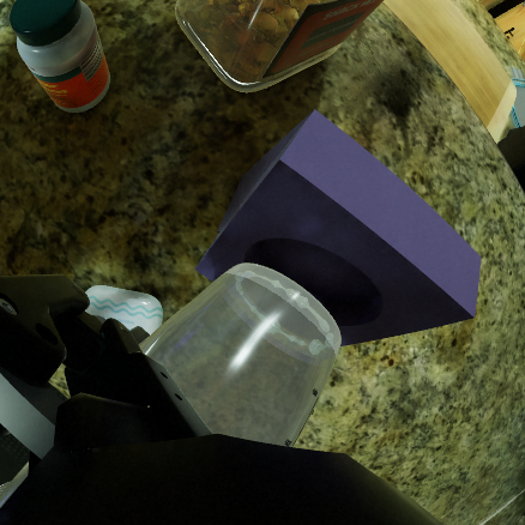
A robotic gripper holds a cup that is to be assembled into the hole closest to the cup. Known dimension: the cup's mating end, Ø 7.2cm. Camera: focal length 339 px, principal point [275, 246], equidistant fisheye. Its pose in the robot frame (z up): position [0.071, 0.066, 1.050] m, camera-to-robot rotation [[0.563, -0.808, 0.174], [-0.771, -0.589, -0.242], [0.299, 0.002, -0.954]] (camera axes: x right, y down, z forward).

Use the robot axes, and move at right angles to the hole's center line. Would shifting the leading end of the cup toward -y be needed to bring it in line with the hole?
yes
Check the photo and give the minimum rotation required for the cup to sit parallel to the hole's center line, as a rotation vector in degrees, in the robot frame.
[3, 5, 9]
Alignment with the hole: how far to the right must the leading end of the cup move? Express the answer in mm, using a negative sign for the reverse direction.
6.8
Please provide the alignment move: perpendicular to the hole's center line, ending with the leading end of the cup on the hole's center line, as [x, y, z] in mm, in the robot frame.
[4.6, -1.7, 11.7]
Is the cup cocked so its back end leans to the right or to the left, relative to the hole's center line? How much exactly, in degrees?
11° left
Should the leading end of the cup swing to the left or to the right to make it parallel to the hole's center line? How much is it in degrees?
11° left
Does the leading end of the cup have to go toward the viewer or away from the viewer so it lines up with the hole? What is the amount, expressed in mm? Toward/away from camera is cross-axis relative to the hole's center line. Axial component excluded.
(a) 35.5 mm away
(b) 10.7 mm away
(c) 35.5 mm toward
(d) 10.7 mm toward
d
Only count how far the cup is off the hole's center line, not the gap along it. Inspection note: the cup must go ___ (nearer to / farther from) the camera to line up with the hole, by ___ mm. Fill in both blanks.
Nearer to, 10.7 mm
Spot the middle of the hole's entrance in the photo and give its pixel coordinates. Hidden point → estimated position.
[310, 288]
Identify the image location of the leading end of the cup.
[287, 306]
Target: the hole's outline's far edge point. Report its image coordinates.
[297, 313]
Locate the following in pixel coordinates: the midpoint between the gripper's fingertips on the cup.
[204, 400]
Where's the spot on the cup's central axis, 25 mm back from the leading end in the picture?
[257, 344]
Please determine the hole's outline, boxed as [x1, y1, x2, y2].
[244, 238, 383, 326]
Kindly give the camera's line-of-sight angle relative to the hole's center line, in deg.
63
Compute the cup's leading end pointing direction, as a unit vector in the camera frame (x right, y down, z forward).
[0.58, -0.67, 0.47]
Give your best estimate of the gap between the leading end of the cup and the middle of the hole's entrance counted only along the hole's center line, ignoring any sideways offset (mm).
9.6
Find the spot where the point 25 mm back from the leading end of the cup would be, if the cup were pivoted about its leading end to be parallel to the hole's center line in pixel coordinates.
[266, 349]
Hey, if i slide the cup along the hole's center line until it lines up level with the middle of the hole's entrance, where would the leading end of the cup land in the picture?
[294, 291]
